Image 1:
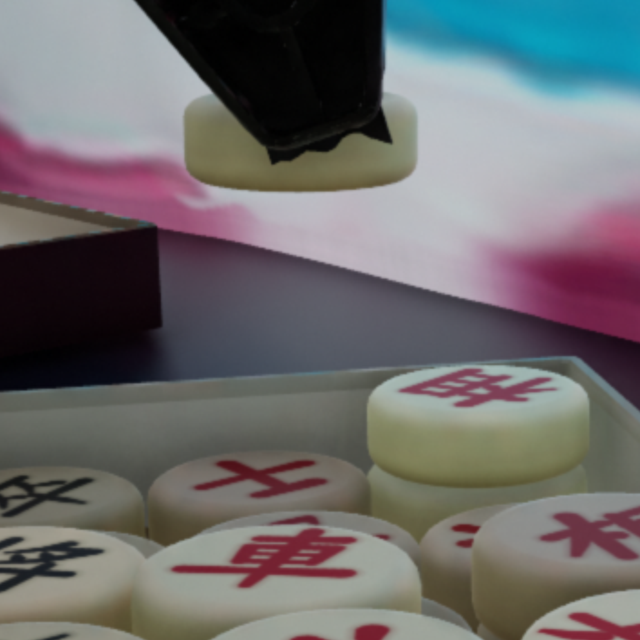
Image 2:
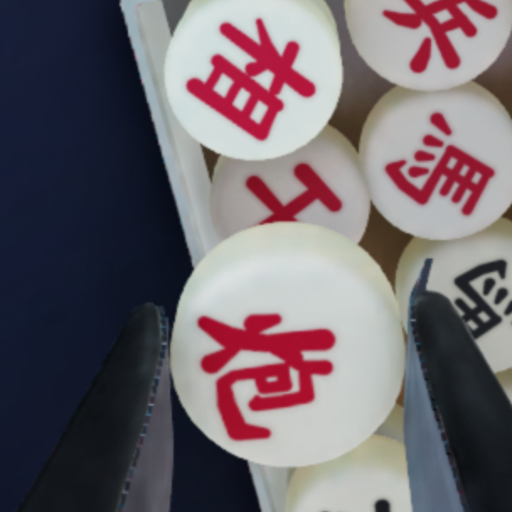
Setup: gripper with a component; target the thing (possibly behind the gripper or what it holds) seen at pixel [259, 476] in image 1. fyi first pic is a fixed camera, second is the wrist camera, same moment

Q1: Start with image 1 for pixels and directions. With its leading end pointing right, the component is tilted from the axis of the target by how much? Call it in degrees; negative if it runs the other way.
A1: -1
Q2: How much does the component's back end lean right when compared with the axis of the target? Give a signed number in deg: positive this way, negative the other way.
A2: 1
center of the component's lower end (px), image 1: (301, 177)
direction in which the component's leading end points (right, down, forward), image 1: [0.00, 0.97, 0.25]
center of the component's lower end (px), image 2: (288, 317)
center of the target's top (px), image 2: (289, 210)
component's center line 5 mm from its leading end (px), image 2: (287, 344)
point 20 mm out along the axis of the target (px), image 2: (289, 285)
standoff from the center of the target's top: 35.6 mm
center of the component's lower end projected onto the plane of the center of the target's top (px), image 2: (288, 175)
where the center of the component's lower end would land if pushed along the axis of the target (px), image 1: (311, 476)
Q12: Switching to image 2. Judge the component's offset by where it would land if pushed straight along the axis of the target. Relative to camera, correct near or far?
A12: Far
